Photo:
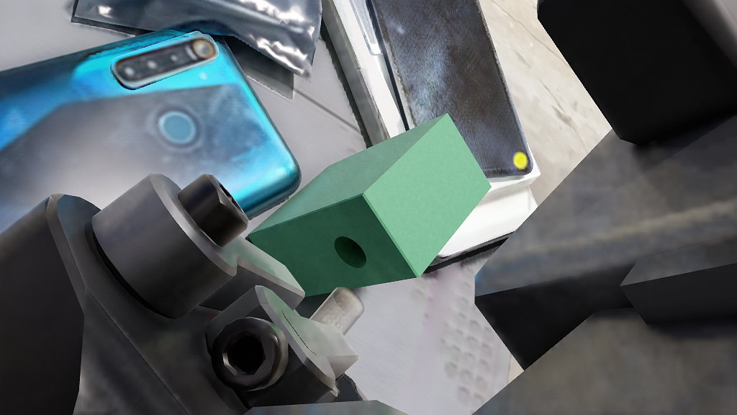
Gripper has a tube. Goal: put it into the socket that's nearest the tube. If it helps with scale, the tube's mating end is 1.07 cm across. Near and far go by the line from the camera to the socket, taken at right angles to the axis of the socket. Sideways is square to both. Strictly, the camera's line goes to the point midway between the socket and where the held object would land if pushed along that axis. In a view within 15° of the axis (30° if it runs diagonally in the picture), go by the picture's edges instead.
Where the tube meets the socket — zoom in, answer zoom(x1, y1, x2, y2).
zoom(290, 210, 450, 370)
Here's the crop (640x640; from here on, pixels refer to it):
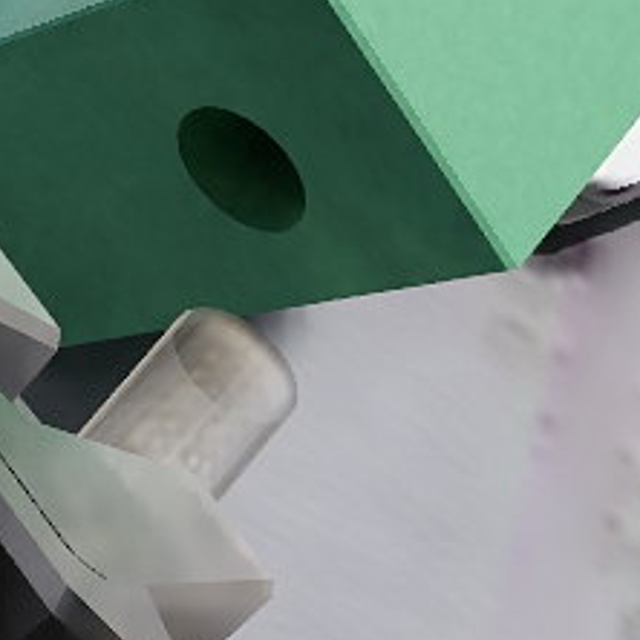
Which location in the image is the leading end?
(235, 366)
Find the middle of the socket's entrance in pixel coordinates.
(240, 170)
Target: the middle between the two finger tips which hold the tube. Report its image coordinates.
(45, 566)
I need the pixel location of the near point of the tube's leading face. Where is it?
(265, 335)
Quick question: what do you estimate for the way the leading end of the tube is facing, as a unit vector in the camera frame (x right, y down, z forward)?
[0.51, -0.53, 0.67]
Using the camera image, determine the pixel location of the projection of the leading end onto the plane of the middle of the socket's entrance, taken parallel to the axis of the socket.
(336, 252)
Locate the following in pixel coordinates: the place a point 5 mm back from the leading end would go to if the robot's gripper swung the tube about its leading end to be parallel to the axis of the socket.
(194, 411)
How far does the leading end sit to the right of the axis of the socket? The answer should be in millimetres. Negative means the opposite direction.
10
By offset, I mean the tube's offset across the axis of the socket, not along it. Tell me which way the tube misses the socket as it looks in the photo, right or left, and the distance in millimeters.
Right, 10 millimeters
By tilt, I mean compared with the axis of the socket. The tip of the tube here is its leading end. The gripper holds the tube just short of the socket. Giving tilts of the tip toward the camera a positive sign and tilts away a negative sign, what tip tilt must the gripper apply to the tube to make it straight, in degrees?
+4°
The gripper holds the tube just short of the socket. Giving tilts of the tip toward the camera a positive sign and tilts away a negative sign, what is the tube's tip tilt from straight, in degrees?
-4°
